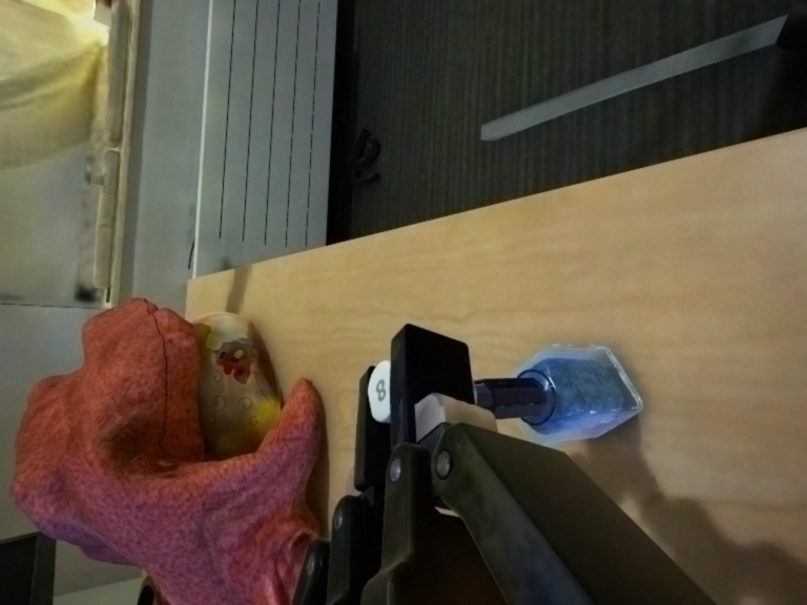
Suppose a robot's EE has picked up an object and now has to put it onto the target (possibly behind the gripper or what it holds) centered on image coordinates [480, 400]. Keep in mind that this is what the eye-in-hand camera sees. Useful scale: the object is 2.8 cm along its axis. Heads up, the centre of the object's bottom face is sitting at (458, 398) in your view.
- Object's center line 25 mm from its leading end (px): (388, 391)
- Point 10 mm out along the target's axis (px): (457, 401)
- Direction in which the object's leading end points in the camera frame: [0.85, 0.18, 0.50]
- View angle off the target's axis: 46 deg
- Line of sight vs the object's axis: 52 deg
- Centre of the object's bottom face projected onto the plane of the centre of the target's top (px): (477, 397)
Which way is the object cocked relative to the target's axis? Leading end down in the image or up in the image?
Down
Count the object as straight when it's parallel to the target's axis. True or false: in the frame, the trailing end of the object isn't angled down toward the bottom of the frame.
True
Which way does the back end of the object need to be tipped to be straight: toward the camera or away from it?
The back end needs to be tipped toward the camera.
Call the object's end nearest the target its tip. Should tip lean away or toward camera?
away
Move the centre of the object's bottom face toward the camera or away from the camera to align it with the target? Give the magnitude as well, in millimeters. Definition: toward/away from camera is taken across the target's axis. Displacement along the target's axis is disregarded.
Toward, 1.5 mm
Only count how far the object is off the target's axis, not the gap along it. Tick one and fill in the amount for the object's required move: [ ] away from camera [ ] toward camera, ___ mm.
Toward camera, 1.5 mm
